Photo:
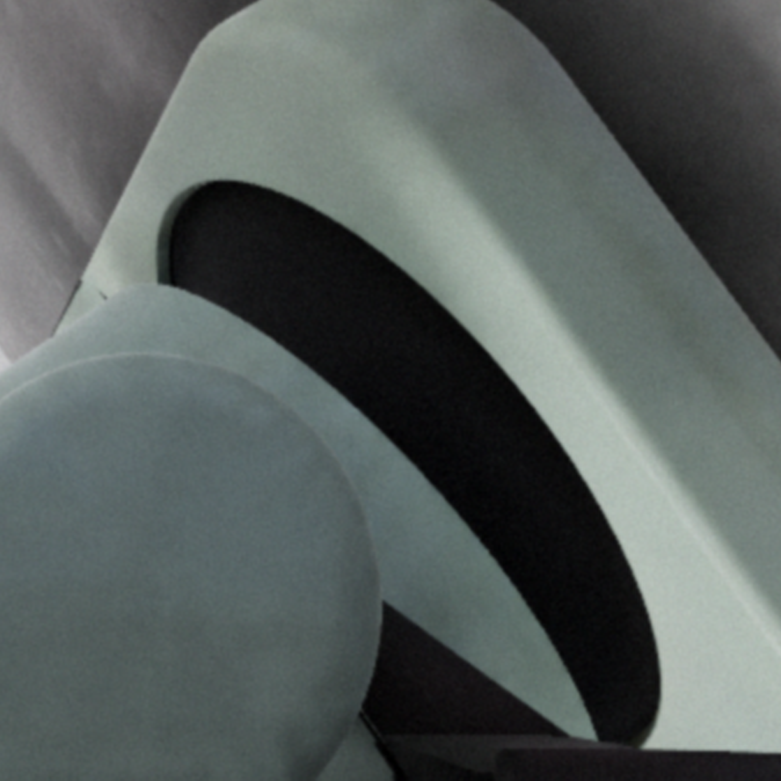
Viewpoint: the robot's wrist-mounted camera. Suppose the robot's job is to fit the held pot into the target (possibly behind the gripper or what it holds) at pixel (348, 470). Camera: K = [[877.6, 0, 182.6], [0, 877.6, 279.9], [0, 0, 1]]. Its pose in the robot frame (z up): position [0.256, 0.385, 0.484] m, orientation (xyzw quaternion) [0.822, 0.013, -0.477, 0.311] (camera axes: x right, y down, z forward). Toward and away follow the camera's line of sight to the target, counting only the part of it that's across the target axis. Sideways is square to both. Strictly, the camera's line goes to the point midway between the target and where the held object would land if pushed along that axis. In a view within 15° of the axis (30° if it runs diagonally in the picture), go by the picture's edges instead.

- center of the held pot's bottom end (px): [310, 541]
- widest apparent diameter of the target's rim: 716 px
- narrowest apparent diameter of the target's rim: 271 px
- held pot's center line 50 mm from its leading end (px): [154, 688]
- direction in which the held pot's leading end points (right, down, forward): [0.75, -0.56, 0.36]
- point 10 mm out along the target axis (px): [318, 494]
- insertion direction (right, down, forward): [0.79, -0.50, 0.35]
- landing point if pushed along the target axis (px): [357, 503]
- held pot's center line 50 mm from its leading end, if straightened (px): [145, 675]
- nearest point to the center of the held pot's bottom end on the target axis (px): [300, 508]
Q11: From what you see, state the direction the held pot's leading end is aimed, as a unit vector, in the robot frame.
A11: [-0.04, 0.05, -1.00]
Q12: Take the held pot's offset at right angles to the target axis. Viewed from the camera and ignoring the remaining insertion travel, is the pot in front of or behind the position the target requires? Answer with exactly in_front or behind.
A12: behind
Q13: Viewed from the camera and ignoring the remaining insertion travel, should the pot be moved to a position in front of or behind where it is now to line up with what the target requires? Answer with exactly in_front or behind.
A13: in_front
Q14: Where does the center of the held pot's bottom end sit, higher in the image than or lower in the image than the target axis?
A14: lower
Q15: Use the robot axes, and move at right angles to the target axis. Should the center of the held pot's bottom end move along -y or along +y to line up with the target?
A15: +y
